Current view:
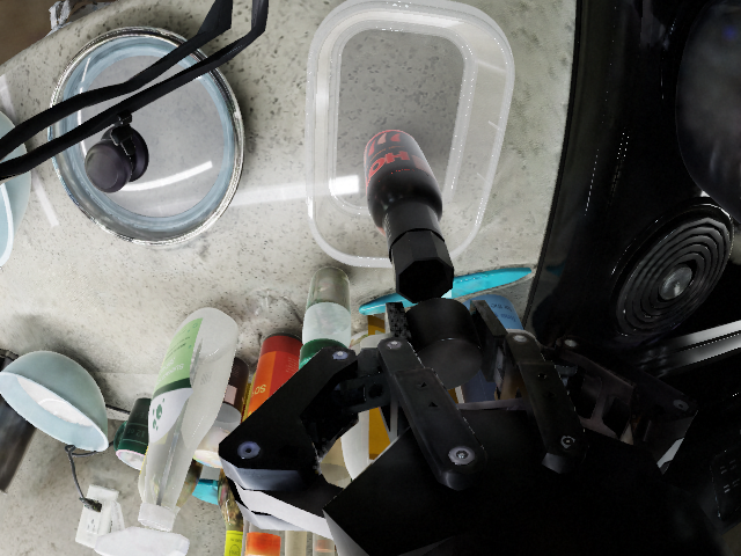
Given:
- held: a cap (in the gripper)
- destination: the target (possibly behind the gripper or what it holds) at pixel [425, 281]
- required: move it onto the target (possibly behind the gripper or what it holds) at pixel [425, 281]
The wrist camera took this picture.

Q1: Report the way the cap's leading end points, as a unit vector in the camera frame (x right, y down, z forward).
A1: [-0.03, -0.55, 0.83]
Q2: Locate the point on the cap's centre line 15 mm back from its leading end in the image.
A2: (440, 349)
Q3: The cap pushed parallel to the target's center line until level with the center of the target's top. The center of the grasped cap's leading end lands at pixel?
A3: (430, 304)
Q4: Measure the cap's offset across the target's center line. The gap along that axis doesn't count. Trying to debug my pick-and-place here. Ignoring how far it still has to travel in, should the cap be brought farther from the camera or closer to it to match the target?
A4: Closer
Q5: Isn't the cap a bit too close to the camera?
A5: No
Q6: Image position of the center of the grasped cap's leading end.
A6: (435, 326)
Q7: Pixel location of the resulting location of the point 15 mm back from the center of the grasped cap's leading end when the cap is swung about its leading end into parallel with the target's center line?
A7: (440, 351)
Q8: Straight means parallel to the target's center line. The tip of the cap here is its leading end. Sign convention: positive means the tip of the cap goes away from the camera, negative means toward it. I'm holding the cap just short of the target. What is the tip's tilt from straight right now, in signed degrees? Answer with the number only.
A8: 6
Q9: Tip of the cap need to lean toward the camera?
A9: Yes
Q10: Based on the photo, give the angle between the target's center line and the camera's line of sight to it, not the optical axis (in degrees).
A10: 41 deg
